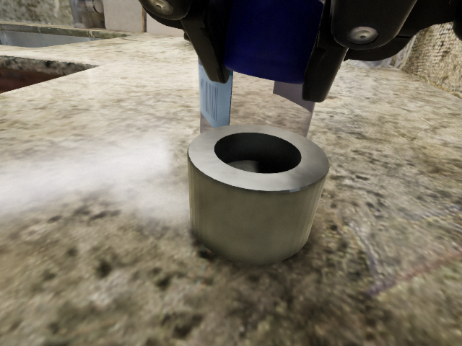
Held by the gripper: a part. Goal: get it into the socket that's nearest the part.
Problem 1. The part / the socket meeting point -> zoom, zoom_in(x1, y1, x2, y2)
zoom_in(150, 0, 390, 240)
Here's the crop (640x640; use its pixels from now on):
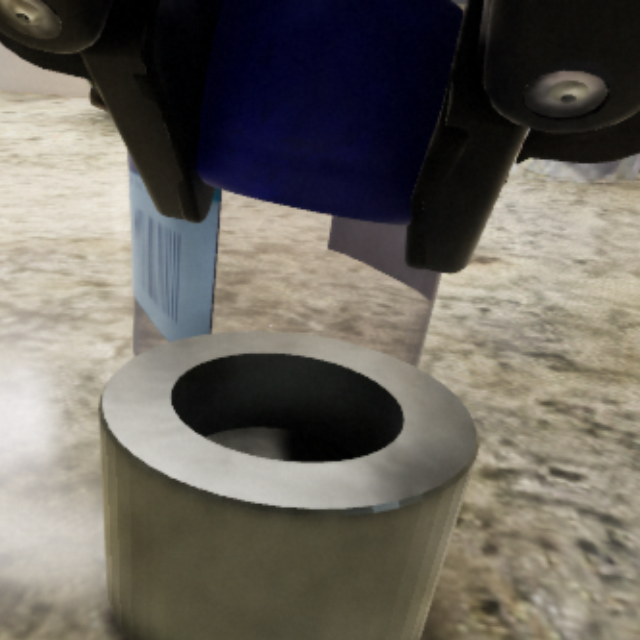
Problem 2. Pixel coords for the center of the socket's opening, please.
(287, 399)
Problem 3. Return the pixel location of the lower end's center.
(309, 202)
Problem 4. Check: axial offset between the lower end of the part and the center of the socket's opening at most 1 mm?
no
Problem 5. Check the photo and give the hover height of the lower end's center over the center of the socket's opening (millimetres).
24.8
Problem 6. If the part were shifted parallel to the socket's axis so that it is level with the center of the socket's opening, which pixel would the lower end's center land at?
(288, 377)
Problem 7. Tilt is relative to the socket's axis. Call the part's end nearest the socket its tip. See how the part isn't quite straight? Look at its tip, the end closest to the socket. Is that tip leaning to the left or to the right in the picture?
Left
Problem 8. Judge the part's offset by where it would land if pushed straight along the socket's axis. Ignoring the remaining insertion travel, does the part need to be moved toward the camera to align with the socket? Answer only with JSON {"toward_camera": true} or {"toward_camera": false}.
{"toward_camera": true}
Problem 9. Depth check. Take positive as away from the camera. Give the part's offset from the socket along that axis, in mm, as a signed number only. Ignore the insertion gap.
+7.3
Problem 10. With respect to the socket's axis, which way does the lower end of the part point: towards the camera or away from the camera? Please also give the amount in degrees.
7° towards
